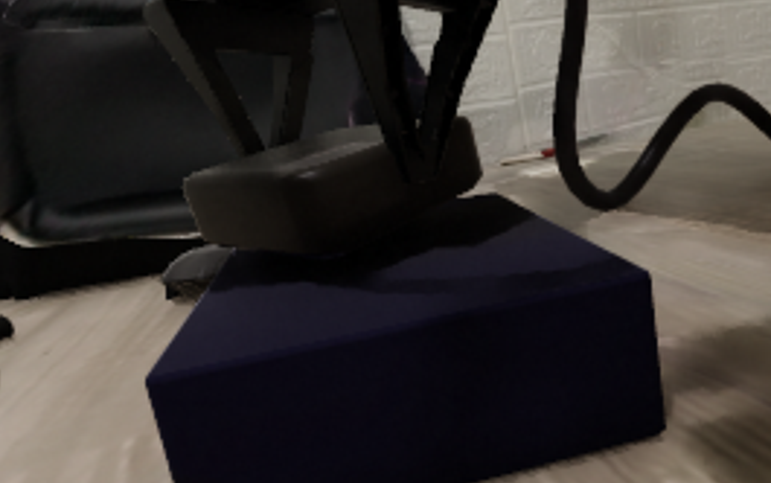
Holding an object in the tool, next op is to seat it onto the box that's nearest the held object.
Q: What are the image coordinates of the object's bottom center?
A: [347, 215]

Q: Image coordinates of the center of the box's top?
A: [380, 246]

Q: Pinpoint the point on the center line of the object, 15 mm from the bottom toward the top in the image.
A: [337, 178]

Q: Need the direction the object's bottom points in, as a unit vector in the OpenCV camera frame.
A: [0.20, 0.94, 0.26]

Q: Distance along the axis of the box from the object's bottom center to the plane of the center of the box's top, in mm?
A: 12 mm

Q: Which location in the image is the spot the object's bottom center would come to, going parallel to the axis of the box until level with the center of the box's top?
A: [353, 243]

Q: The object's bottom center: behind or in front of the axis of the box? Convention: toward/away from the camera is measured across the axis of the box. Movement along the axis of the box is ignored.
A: Behind

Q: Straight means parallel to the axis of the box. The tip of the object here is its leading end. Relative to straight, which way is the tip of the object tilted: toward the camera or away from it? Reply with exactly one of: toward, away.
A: away

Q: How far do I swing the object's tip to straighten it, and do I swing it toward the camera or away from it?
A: 4°, toward the camera

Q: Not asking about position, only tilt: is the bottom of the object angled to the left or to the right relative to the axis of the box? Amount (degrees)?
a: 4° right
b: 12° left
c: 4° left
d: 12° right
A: a

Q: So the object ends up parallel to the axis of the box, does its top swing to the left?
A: No
